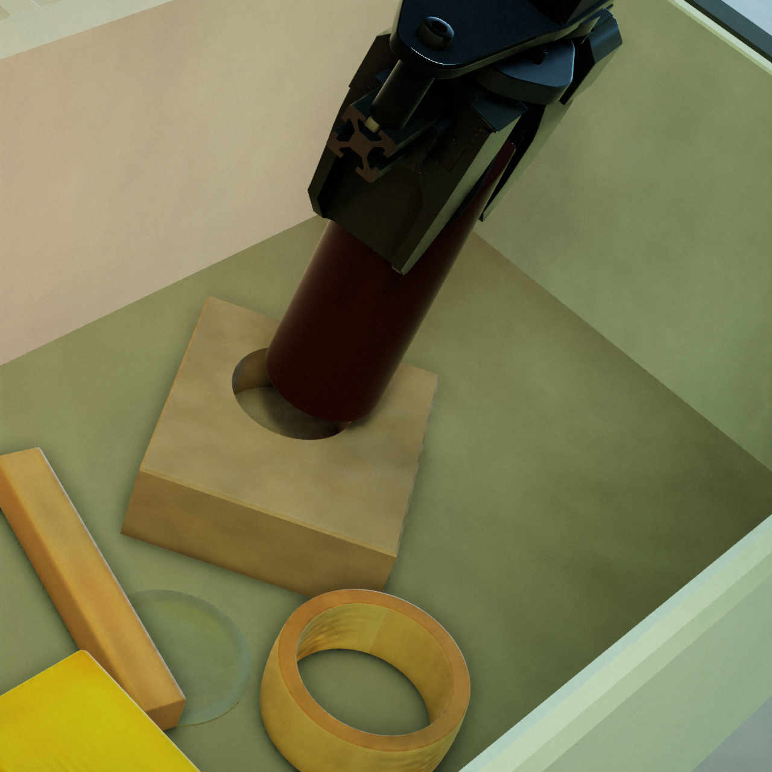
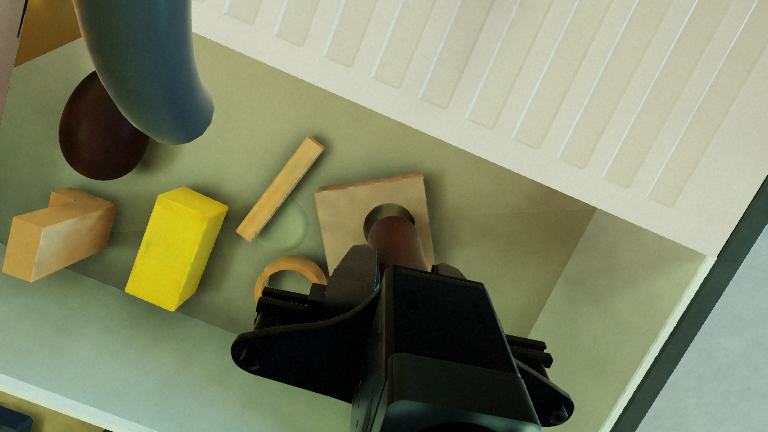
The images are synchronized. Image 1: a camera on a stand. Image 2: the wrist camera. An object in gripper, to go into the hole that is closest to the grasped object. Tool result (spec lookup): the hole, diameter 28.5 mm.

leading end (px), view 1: [322, 377]
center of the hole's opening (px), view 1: [294, 392]
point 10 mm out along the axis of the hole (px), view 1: [306, 360]
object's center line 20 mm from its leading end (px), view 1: [354, 314]
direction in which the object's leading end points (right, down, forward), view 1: [-0.37, 0.68, 0.64]
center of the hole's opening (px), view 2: [389, 228]
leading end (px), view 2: [393, 239]
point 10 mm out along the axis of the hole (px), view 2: [389, 233]
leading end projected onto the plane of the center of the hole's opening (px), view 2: [393, 236]
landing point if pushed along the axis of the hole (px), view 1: [316, 395]
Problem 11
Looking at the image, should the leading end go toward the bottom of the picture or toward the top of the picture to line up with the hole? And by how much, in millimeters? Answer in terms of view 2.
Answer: up, 4 mm
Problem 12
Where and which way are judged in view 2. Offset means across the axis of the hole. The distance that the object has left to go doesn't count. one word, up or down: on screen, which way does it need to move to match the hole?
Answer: up
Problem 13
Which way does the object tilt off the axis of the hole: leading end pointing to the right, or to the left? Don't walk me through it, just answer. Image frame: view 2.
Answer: left
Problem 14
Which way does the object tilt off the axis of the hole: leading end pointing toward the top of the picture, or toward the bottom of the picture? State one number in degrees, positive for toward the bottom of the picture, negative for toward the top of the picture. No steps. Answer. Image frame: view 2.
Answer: -5
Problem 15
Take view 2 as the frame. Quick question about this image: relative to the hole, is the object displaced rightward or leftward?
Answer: It's displaced rightward.
